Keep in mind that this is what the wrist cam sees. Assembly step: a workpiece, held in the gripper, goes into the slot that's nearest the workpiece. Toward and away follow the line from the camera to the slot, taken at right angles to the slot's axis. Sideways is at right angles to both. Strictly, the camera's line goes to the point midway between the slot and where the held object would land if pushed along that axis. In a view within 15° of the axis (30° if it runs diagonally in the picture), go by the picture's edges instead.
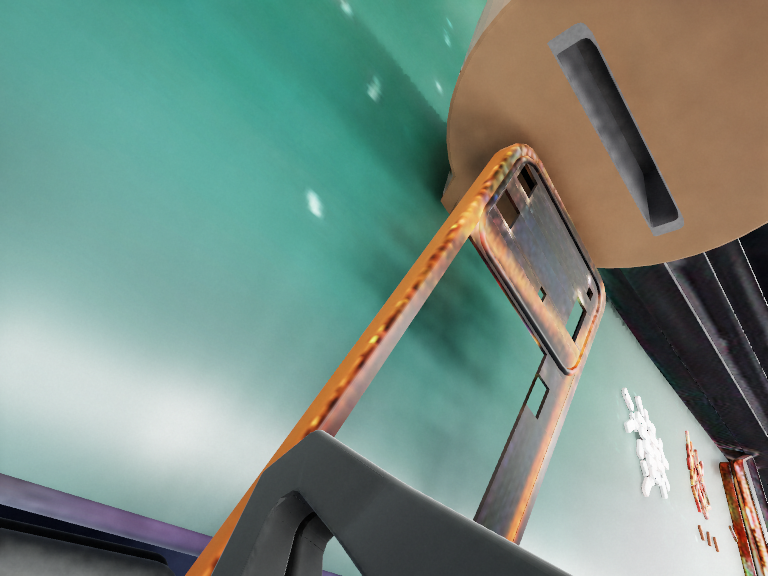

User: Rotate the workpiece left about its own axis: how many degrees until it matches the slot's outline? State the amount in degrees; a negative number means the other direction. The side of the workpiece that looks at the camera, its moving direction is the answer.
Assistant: 1.1
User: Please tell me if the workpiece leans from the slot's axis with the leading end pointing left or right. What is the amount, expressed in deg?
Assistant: 15.0° right
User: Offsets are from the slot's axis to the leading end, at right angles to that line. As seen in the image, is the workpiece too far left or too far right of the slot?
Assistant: Too far left
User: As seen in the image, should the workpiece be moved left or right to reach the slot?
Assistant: Right
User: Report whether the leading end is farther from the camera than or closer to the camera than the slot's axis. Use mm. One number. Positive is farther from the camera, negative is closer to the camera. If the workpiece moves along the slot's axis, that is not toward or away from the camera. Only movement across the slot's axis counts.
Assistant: 23.2
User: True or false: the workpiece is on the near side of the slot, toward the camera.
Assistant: False
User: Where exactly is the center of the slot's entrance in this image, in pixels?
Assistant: [625, 145]
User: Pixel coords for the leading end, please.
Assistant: [562, 221]
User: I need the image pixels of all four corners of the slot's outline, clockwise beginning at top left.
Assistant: [556, 55], [590, 33], [681, 218], [651, 228]
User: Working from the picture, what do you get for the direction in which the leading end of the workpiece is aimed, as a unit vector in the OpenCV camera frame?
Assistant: [0.52, -0.68, 0.52]
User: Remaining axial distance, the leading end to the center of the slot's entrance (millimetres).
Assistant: 10.4 mm
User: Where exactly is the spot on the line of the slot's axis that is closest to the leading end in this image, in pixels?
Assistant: [627, 162]
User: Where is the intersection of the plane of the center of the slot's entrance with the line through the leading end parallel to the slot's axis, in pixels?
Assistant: [563, 204]
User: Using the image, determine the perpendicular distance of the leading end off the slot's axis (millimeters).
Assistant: 31.5
